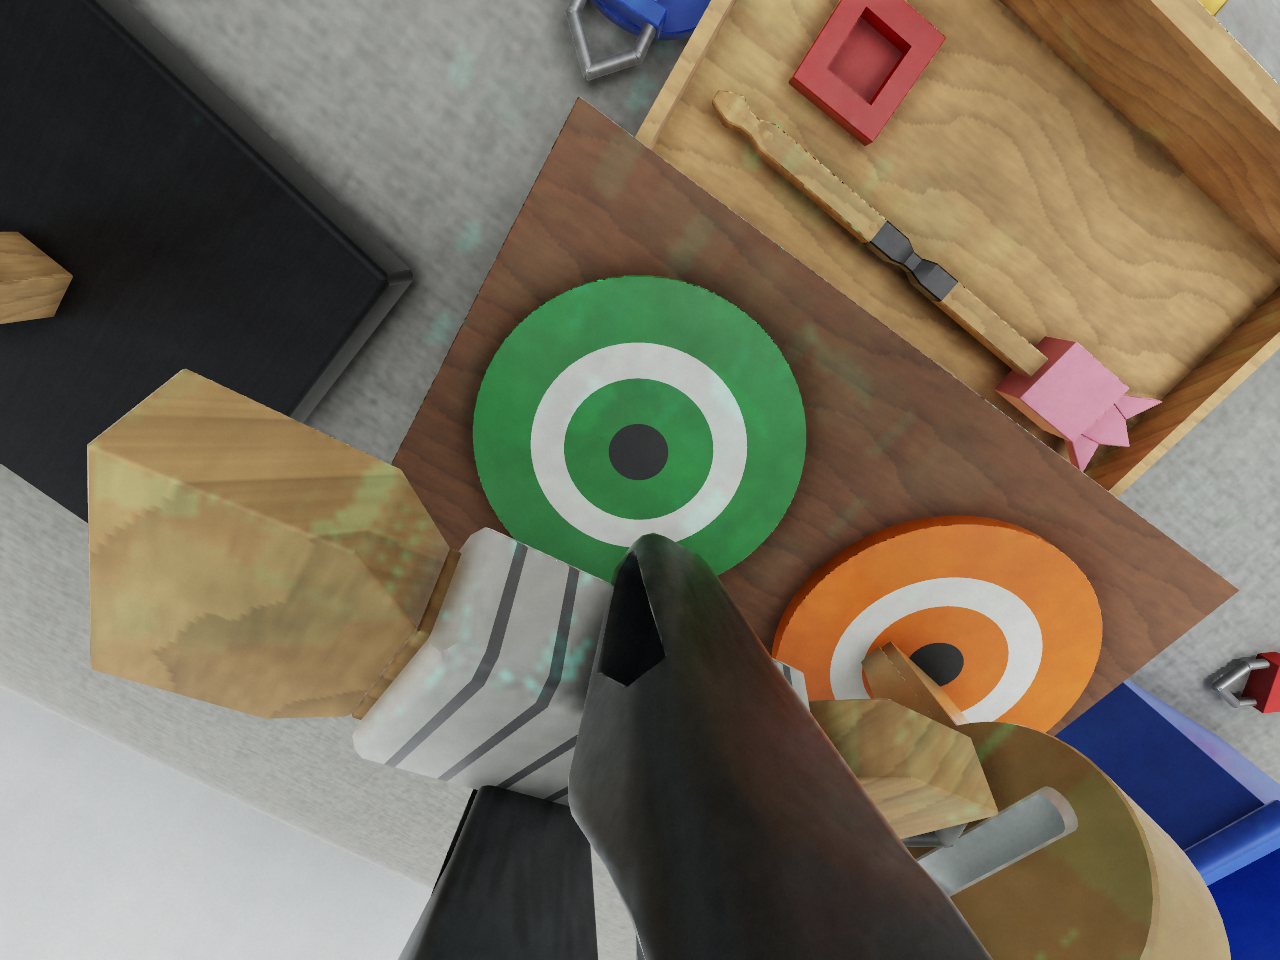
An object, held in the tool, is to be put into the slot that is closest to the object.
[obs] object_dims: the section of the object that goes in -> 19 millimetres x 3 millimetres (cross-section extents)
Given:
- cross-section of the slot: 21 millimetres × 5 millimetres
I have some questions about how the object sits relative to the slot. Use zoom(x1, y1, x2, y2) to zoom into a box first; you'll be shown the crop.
zoom(770, 590, 1140, 960)
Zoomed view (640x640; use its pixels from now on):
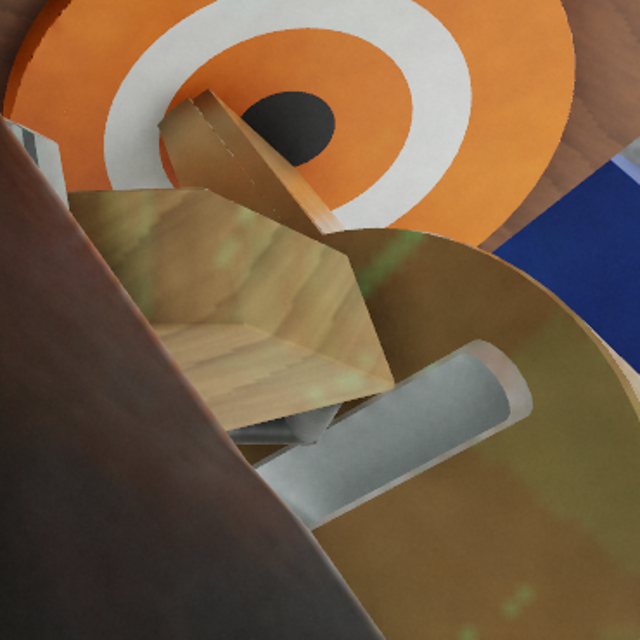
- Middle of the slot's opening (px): (370, 447)
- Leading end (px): (313, 425)
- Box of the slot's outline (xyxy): [247, 355, 509, 537]
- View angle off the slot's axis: 33.5 degrees
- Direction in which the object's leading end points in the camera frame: [0.82, 0.45, 0.35]
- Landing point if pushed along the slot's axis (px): (330, 439)
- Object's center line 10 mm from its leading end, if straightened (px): (233, 361)

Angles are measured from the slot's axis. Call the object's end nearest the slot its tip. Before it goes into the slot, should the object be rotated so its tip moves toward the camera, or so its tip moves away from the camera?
It should be rotated so its tip moves toward the camera.

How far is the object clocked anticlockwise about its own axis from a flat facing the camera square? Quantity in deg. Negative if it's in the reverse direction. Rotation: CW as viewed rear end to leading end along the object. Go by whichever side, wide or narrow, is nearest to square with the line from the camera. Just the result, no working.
27.8

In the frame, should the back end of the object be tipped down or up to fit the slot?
up

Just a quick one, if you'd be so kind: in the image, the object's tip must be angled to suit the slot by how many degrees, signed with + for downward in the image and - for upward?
+12.4°

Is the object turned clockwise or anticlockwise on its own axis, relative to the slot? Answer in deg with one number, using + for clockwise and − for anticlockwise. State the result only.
16.8

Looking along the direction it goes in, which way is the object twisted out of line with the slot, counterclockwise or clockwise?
It's twisted 16.8° clockwise out of line.

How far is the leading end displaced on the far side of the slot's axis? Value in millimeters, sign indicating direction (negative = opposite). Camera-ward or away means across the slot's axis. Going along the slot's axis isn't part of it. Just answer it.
3

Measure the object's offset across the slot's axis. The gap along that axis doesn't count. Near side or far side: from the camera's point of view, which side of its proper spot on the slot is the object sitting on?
Far side
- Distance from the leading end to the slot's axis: 3 mm
